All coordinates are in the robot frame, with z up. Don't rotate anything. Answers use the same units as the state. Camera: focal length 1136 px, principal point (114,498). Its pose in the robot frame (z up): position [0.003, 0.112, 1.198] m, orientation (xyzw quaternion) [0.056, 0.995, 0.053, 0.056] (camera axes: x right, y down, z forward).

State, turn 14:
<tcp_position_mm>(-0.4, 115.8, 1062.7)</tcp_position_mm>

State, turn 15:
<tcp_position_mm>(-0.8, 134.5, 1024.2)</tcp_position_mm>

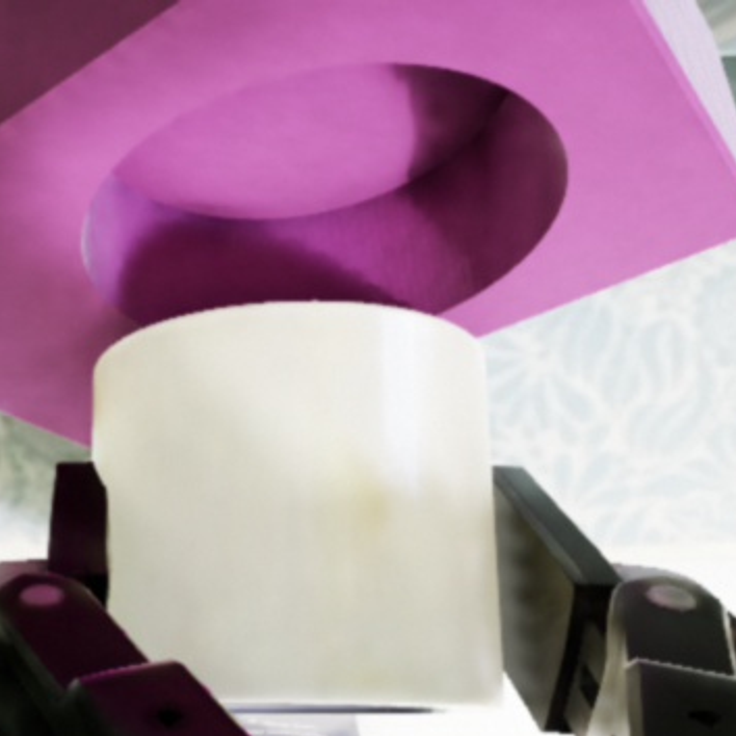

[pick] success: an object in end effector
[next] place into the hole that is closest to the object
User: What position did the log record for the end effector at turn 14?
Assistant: (-0.4, 115.8, 1062.7)

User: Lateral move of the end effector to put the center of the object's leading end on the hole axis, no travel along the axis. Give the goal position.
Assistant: (-5.8, 122.0, 1048.4)
